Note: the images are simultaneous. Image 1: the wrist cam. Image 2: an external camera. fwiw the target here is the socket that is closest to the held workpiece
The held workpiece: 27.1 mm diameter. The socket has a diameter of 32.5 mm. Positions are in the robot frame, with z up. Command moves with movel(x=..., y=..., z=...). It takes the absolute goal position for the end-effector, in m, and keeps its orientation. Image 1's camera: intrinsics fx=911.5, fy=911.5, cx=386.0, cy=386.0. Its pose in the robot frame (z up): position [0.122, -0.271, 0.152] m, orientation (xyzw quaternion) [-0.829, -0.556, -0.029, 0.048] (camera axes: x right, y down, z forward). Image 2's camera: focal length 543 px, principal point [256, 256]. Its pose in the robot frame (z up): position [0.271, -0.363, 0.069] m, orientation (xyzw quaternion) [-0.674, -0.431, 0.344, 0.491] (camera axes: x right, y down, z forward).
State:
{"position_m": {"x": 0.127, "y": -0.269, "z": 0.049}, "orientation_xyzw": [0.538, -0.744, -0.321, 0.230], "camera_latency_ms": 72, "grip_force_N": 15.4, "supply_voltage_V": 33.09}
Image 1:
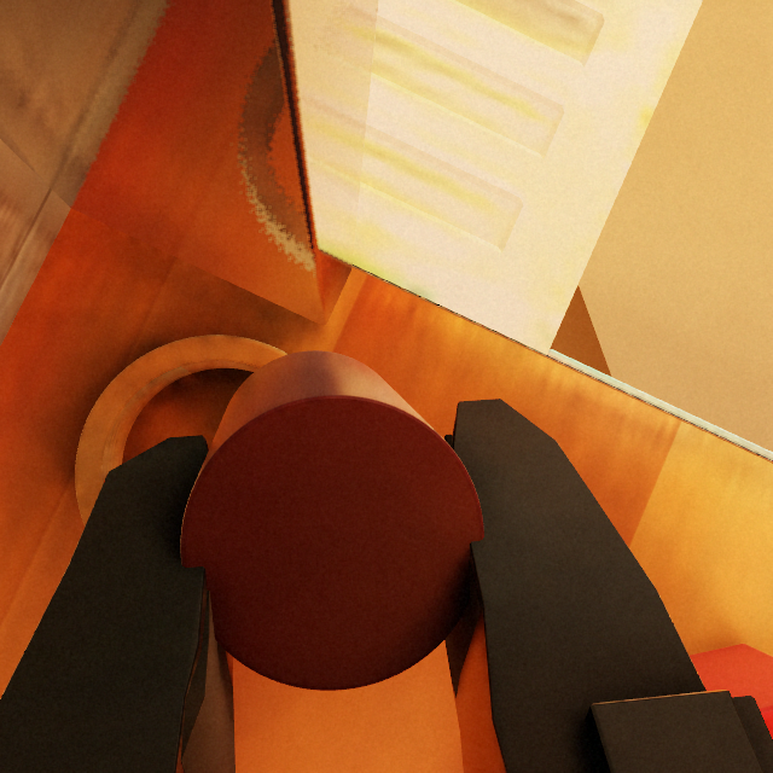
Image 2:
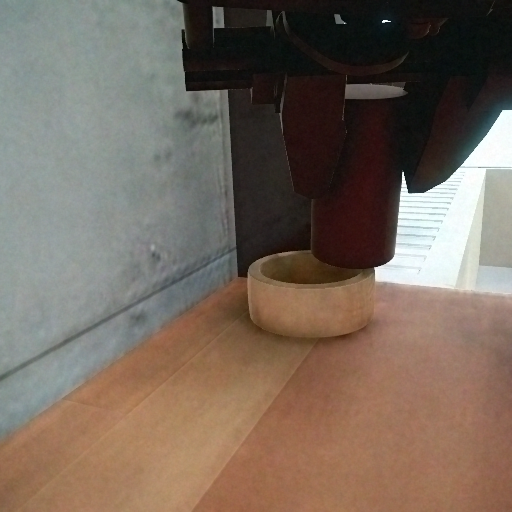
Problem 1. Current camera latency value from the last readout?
72 ms
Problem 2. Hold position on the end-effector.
movel(x=0.127, y=-0.269, z=0.049)
